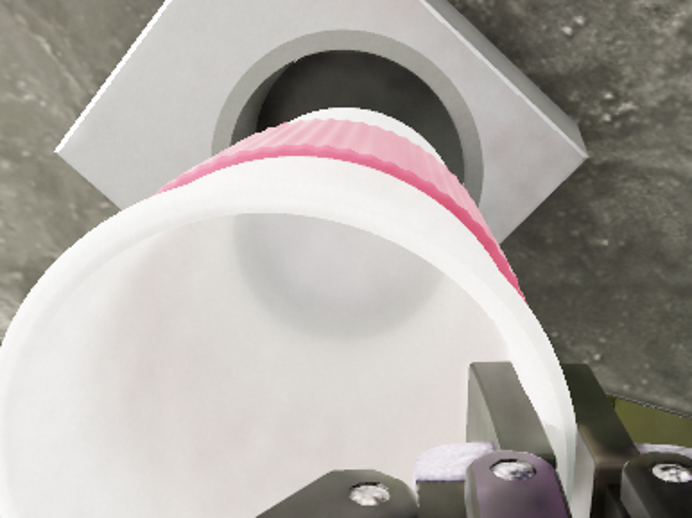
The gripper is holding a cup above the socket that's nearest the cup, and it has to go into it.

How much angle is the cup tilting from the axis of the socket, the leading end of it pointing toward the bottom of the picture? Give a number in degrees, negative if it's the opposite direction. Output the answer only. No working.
+1.1

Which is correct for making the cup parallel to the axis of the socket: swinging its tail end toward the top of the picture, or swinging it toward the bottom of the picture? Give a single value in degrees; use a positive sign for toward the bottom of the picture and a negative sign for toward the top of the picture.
+1.1

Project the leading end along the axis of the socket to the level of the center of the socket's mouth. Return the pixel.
[351, 213]

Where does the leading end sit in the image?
[345, 223]

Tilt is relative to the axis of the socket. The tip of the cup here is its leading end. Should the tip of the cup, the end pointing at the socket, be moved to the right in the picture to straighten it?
Yes

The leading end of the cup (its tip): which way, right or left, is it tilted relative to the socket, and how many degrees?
Left, 4.9°

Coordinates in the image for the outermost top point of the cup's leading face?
[346, 107]

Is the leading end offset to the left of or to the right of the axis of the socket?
right

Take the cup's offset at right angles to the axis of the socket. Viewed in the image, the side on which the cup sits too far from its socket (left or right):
Right

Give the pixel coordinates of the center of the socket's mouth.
[343, 173]

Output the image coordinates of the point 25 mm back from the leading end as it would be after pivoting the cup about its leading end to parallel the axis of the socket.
[331, 246]

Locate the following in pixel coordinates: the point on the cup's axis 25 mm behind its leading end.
[339, 245]

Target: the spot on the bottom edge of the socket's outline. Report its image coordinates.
[342, 286]

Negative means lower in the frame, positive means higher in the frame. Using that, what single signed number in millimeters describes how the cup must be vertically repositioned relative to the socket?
+12.4 mm
